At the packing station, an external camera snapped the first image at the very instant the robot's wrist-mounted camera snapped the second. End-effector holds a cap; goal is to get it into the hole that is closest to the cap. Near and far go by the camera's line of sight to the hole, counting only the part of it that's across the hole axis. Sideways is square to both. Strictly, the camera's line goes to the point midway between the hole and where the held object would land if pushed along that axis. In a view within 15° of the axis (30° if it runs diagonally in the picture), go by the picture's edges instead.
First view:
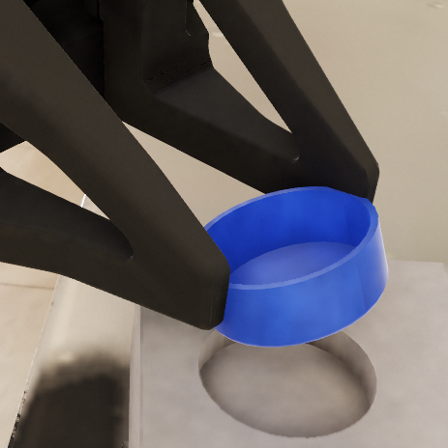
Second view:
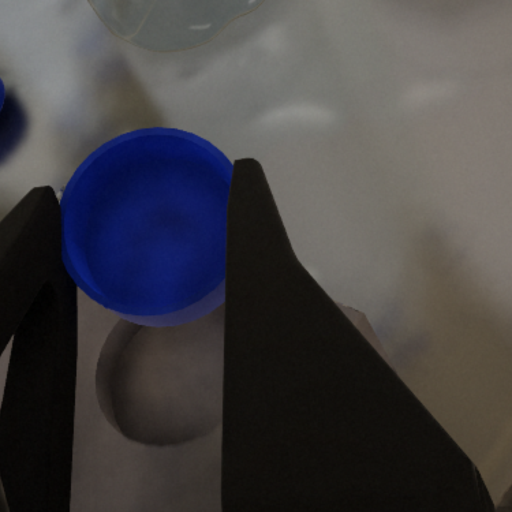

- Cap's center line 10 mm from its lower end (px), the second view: [151, 220]
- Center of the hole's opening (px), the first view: [288, 370]
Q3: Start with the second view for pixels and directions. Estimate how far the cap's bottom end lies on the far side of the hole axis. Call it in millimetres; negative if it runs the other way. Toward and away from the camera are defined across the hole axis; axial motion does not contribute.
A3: 0.0
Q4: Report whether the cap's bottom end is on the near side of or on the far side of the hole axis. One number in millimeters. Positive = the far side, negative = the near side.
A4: 0.0
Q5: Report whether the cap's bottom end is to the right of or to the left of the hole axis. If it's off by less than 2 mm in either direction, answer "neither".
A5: Right
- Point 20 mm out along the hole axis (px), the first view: [305, 281]
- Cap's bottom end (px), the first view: [297, 294]
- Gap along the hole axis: 26.4 mm
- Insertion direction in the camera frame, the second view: [0.42, 0.54, 0.73]
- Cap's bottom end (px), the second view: [166, 238]
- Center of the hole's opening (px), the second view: [174, 360]
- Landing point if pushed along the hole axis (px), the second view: [226, 317]
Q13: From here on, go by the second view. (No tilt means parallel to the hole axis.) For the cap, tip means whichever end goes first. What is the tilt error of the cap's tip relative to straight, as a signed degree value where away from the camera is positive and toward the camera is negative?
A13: +22°
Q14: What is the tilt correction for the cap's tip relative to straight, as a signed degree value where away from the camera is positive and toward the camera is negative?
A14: -22°
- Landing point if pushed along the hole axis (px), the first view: [273, 416]
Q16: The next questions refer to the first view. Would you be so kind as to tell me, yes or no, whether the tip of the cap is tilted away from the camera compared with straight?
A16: No
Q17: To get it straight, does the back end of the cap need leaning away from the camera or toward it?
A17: Toward the camera
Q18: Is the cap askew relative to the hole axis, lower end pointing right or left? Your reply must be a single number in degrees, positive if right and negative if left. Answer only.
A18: 22
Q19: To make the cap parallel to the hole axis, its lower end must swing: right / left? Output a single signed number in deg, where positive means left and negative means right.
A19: 22
